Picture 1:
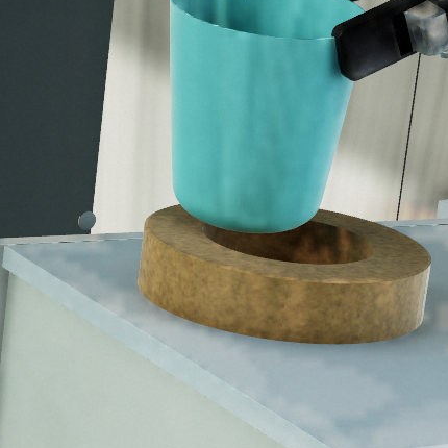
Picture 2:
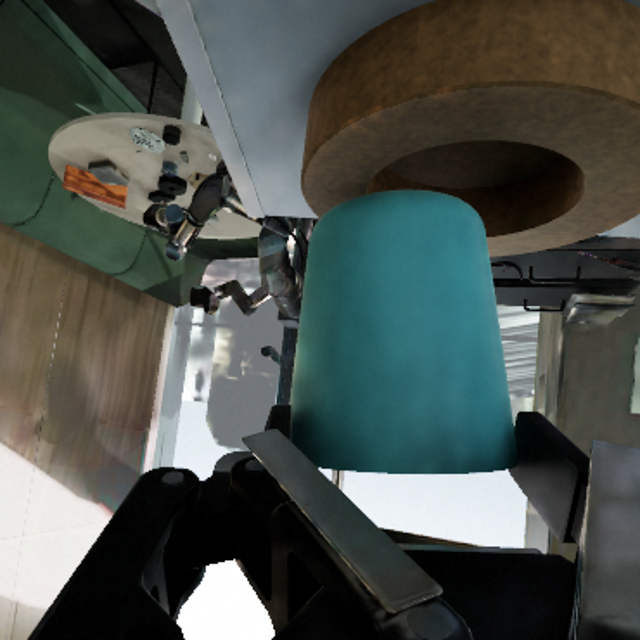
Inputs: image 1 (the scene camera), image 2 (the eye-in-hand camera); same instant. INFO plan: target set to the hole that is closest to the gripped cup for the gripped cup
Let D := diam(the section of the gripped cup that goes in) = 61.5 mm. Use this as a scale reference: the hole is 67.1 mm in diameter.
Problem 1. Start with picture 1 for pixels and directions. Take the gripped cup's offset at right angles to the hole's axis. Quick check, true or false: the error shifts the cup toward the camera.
False
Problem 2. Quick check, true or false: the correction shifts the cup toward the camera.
True
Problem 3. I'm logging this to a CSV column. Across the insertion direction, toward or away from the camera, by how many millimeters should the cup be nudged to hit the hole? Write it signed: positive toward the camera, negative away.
16
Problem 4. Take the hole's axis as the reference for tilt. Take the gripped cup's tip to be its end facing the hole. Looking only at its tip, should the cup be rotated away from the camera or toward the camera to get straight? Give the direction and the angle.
Toward the camera, 7°
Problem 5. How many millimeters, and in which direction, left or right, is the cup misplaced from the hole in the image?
18 mm, left
